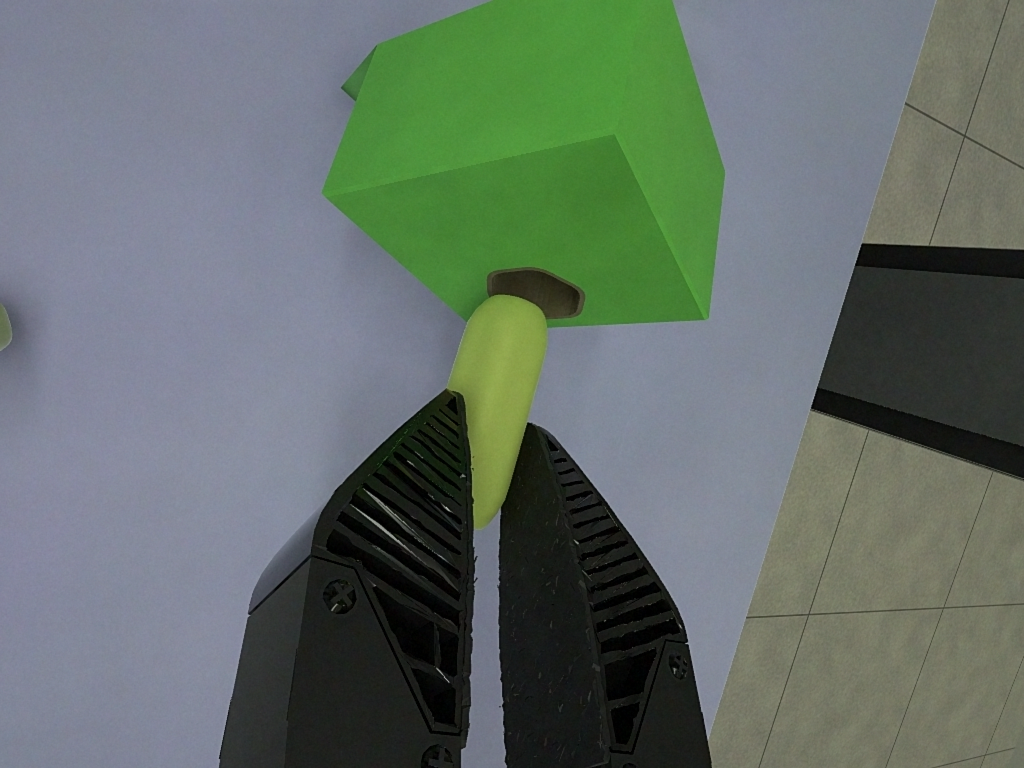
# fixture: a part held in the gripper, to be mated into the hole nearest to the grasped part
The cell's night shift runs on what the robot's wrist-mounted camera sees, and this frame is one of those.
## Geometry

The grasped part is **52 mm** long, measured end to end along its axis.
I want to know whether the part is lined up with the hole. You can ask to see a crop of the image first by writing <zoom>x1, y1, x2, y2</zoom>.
<zoom>390, 180, 740, 530</zoom>
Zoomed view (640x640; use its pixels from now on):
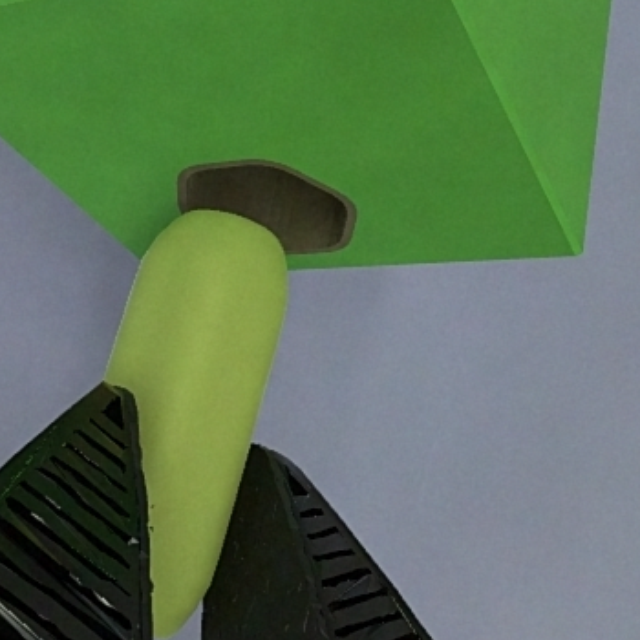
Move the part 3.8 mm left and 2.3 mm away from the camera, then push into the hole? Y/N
No. That move goes the wrong way. Tilt the part's rear end 3° right and 6° toward the camera, pivoting on its leading end. Shift the part 3.8 mm right and 2.3 mm away from the camera. Then guide it straight in.
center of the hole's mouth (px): (265, 210)
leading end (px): (231, 230)
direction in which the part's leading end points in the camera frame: [0.27, -0.93, 0.24]
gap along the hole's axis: 5.2 mm
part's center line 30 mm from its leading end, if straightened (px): (181, 447)
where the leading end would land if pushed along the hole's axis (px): (239, 196)
